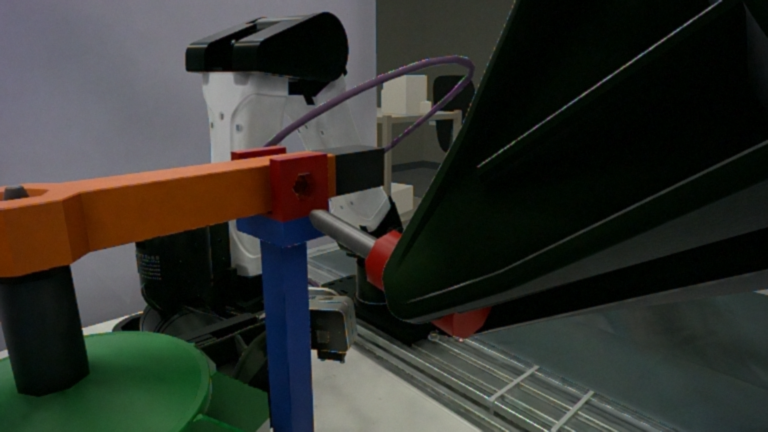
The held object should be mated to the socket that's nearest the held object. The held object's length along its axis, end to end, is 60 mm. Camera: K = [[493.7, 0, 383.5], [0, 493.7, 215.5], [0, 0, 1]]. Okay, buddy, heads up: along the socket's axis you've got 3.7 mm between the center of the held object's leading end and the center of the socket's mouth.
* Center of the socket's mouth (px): [305, 186]
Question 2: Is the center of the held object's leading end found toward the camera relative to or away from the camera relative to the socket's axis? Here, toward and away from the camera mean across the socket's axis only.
Away
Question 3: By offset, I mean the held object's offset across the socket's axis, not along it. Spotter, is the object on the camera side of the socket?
No
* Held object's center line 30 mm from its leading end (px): [381, 254]
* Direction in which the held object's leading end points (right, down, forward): [-0.67, -0.34, 0.66]
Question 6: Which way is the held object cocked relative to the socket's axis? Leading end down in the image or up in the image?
Up
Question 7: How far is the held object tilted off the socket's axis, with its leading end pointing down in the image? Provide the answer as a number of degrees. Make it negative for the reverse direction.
-9.4
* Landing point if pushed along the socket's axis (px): [305, 212]
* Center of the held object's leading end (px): [313, 214]
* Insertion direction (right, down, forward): [-0.74, -0.19, 0.65]
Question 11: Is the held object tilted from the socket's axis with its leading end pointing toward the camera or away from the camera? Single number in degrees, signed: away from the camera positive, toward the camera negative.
1.2
